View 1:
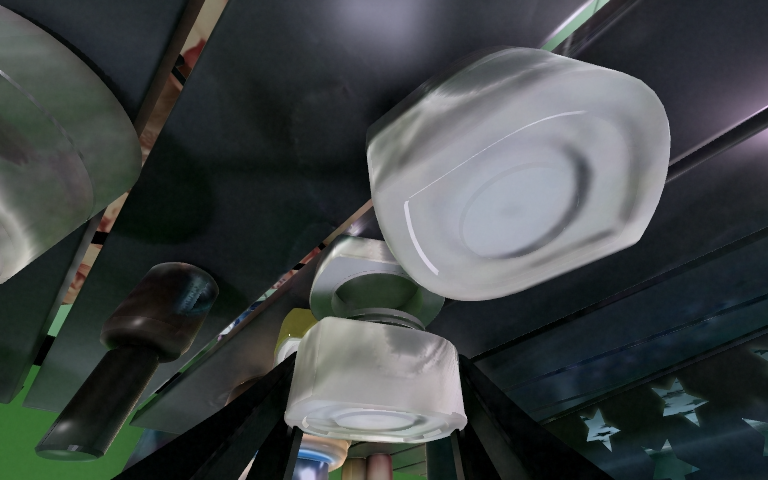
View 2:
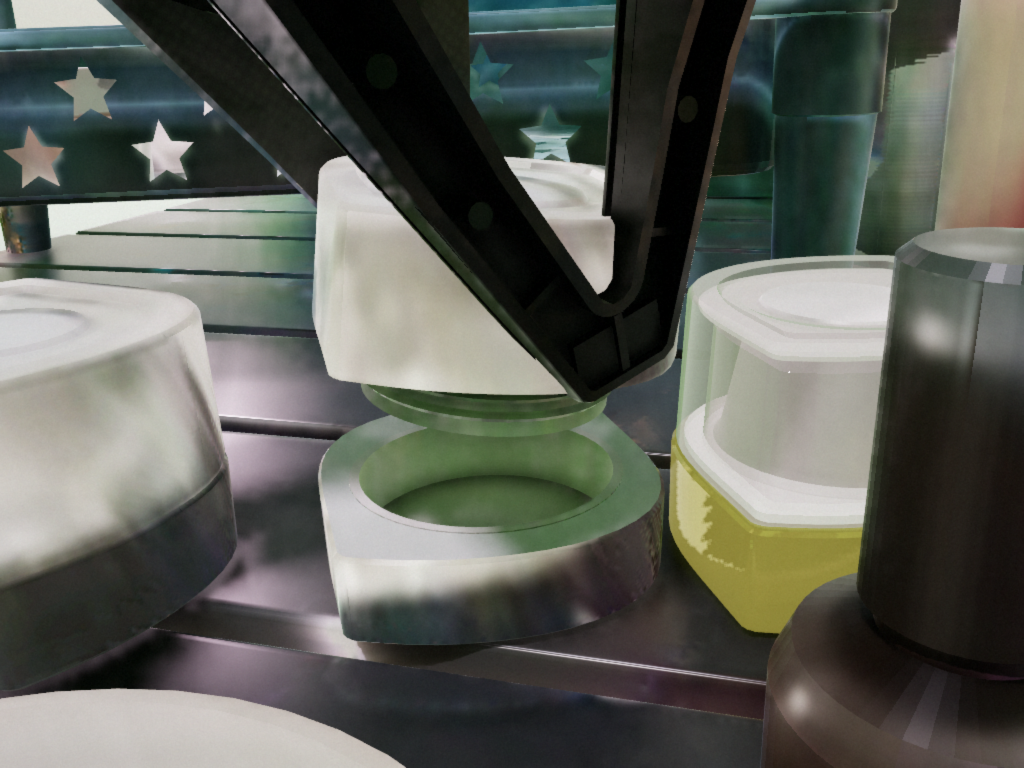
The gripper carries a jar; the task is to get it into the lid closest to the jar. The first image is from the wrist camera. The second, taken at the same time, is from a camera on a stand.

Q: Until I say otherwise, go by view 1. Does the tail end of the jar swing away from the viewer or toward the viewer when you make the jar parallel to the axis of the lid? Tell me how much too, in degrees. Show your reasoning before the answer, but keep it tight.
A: Leading end at (377, 332)
20 mm back along its center line: (375, 391)
If it were straight, that would be at (380, 389)
The difference has a component of 2.1 px away from the viewer
At about 1.27 px/mm, that's 2.1 / 1.27 = 1.7 mm
Its tail end leans asin(1.7 / 20) = 5° that way, so its leading end points toward the viewer
So: 5° toward
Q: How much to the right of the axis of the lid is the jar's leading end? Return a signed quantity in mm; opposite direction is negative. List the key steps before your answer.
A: Leading end at (377, 332), lid at (377, 305)
Gap along the axis ≈ 12.6 mm
Pushed straight in, it lands at (376, 305)
Its miss has a component of 0.9 px to the left
Scale that way ≈ 2.41 px/mm
Offset = 0.9 / 2.41 = 0.4 mm
So: -0.4
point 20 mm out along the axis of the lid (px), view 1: (379, 351)
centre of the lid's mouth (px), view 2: (486, 465)
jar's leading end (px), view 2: (484, 387)
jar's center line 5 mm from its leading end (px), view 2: (487, 354)
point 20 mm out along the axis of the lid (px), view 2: (481, 337)
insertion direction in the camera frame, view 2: [0.03, 0.94, 0.33]
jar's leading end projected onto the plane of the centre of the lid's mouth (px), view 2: (487, 466)
